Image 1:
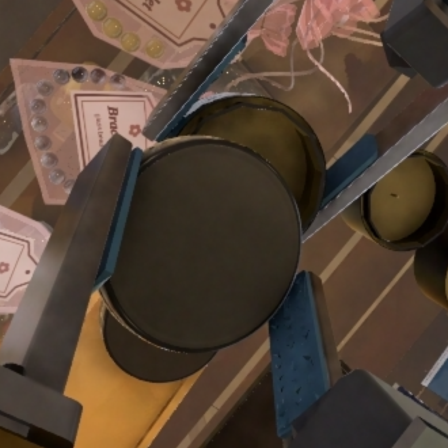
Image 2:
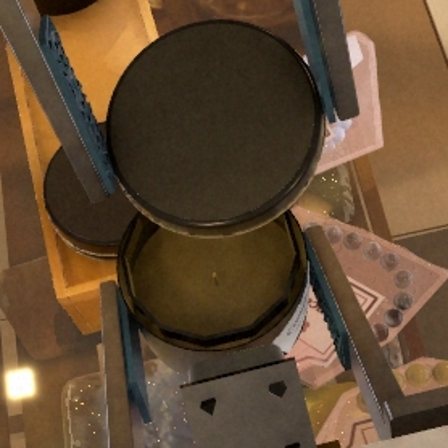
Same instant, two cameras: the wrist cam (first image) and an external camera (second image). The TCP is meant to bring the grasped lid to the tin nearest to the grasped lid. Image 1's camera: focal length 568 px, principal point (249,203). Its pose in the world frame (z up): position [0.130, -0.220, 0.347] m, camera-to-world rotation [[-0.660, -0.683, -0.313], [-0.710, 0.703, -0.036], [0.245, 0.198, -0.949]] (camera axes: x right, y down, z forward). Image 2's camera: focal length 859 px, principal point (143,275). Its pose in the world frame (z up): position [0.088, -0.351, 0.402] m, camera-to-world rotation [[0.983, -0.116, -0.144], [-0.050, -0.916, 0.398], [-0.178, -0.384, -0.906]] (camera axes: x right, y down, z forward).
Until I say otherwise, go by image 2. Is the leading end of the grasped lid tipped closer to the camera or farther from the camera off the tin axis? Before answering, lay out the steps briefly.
If it were straight, the grasped lid would be seen about 33° from end-on
It's seen about 21° from end-on
Its back end leans 33 - 21 = 12° closer to the camera, so its leading end points farther from the camera
Answer: Farther

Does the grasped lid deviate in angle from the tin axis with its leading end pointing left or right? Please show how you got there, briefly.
Leading end at (215,132)
10 mm back along its center line: (209,120)
If it were straight, that would be at (211,114)
The difference has a component of 3.1 px left
At about 3.38 px/mm, that's 3.1 / 3.38 = 0.9 mm
Its back end leans asin(0.9 / 10) = 5° that way, so its leading end points right
Answer: Right

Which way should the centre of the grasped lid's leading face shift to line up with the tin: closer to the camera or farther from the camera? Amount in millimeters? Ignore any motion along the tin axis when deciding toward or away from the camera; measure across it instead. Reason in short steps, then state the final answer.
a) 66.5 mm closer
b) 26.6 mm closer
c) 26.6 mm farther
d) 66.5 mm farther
Image 2: leading end at (215,132), tin at (208,255)
Image 1: leading end at (197,242), tin at (251,182)
Let g be the gap along the axis, d the offset away from image 2's camera, and s the offset to the right in image 2
s ≈ 10.7 mm
In image 2 it looks 36.1 mm out along the axis: 0.42 g + 0.91 d - 0.04 s = 36.1
In image 1 it looks 25.2 mm across the axis (down is positive): 0.99 d - 0.11 s = 25.2
Solving: g = 29.2 mm, d = 26.6 mm
Answer: b
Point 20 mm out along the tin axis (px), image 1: (266,192)
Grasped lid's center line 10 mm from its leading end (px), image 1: (209,247)
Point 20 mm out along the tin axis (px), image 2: (201,228)
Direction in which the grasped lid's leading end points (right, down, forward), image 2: [0.23, 0.17, 0.96]
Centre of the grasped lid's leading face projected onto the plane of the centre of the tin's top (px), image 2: (224,179)
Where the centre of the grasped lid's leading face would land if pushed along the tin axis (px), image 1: (184,221)

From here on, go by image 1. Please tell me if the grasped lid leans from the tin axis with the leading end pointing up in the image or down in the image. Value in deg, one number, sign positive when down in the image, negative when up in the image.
+5

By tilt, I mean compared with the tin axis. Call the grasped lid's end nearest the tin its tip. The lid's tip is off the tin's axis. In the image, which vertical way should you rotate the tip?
Up
